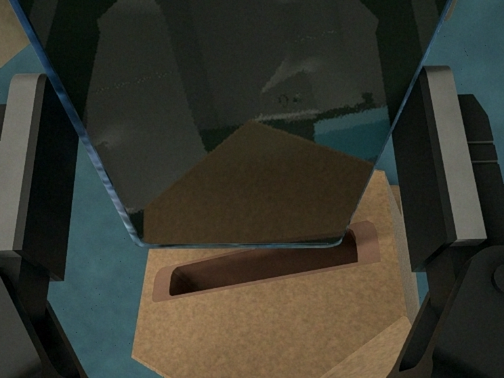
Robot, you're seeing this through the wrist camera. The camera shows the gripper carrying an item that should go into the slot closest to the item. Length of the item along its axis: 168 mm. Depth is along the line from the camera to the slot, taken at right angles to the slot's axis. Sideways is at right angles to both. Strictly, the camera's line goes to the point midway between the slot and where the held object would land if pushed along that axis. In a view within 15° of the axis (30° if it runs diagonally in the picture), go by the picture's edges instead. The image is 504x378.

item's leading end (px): (237, 238)
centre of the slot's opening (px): (257, 262)
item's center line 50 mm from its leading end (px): (235, 171)
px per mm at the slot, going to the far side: 2.1
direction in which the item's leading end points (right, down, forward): [-0.02, 0.45, 0.89]
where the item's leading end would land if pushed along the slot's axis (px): (257, 262)
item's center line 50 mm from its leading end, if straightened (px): (164, 151)
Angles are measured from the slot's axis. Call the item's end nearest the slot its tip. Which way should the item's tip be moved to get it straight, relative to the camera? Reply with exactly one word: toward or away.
toward
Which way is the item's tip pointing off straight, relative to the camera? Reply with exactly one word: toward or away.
away
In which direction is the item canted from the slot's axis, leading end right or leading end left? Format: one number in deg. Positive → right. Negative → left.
-13
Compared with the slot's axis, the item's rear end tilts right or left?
right
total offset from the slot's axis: 0.1 mm
